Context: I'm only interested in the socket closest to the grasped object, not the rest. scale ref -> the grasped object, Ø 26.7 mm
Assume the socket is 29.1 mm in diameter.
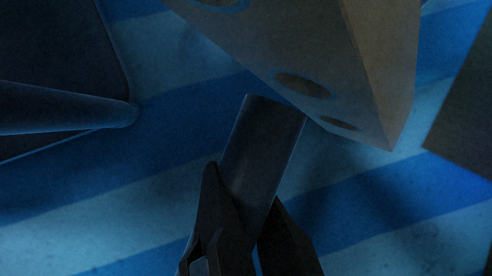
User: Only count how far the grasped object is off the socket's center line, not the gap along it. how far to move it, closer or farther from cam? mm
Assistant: farther, 16 mm
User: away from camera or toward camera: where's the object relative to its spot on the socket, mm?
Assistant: toward camera, 16 mm
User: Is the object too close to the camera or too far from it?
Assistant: Too close
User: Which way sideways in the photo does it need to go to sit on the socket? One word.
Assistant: right
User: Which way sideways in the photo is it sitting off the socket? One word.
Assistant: left
